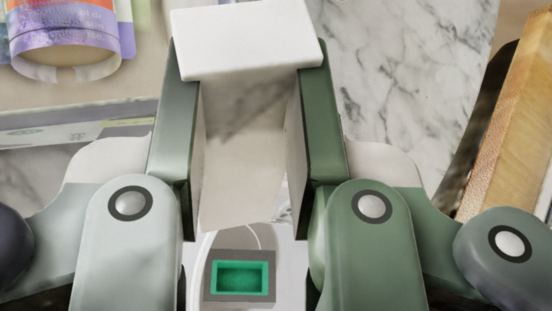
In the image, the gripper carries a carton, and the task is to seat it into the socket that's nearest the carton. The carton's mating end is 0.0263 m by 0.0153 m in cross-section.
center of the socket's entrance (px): [240, 277]
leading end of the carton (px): [231, 207]
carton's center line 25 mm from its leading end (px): [233, 181]
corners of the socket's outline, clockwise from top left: [217, 262], [263, 263], [263, 292], [215, 291]
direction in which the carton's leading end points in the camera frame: [-0.11, 0.44, 0.89]
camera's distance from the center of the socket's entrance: 28.0 cm
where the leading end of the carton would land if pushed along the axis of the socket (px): [227, 277]
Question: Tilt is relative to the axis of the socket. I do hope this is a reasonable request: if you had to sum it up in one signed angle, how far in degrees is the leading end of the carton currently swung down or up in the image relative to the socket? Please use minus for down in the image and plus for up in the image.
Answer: +2°
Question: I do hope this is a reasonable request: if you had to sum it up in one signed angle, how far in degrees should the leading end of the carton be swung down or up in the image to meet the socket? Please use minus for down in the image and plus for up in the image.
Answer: -2°
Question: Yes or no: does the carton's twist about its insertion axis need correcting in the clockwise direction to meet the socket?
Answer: Yes
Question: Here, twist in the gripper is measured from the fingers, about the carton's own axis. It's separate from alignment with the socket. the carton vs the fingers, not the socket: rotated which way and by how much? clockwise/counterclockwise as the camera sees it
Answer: counterclockwise, 13°
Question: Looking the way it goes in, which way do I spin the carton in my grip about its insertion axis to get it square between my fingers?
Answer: Clockwise
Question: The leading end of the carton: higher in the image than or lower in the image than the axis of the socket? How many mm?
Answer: 0.3 mm lower
